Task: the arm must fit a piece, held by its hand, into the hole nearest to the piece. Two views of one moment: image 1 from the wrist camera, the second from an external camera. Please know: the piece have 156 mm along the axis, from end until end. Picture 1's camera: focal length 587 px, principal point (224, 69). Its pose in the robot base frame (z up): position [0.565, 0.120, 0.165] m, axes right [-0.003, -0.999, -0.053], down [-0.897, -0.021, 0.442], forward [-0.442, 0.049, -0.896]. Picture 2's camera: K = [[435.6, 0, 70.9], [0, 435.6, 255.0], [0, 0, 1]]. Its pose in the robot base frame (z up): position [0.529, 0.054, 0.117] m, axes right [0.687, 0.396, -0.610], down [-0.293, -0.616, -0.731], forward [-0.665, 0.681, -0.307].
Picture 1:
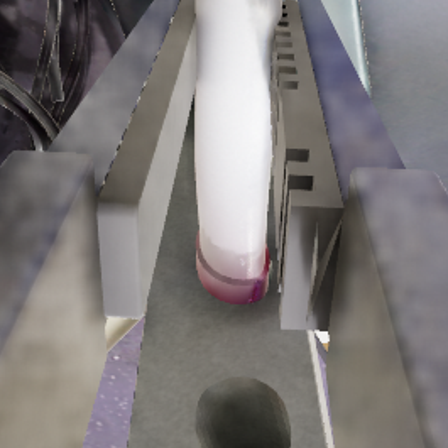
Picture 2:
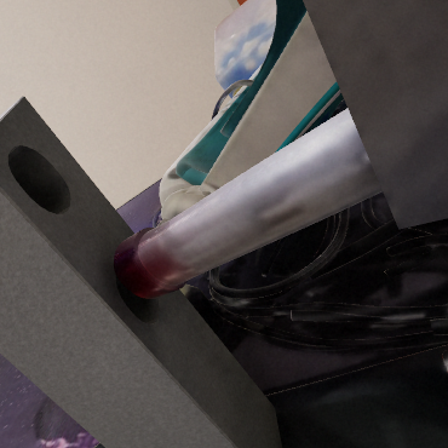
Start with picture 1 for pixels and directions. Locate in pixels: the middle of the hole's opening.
(235, 267)

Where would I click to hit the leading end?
(232, 271)

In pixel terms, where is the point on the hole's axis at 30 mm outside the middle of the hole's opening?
(203, 153)

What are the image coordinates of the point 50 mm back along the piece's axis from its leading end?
(241, 70)

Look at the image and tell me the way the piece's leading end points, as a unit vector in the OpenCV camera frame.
[-0.02, 0.82, 0.57]

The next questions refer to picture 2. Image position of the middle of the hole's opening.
(138, 292)

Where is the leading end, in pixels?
(141, 269)

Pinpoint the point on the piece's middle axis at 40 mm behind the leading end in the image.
(320, 176)

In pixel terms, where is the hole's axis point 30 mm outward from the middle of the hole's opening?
(267, 235)

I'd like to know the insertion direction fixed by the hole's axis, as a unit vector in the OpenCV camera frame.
[-0.76, 0.42, 0.50]

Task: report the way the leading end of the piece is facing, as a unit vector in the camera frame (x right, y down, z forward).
[-0.57, 0.38, 0.72]

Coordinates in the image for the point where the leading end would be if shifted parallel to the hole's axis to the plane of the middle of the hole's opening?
(125, 277)

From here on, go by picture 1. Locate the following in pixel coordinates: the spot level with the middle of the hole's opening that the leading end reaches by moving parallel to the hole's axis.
(236, 286)

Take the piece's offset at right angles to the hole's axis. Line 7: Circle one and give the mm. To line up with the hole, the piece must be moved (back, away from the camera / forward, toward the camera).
Back, away from the camera, 5 mm

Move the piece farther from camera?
Yes

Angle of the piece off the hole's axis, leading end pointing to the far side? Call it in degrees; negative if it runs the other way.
12

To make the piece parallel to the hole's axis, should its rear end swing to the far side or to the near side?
far side

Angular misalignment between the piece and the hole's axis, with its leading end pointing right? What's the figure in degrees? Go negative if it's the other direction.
-11

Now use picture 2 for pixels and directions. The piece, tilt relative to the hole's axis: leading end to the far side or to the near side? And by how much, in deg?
far side, 17°

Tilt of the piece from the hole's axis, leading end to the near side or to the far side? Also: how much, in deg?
far side, 17°

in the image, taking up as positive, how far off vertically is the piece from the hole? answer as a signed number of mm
+5 mm

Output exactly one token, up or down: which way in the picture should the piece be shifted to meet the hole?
down
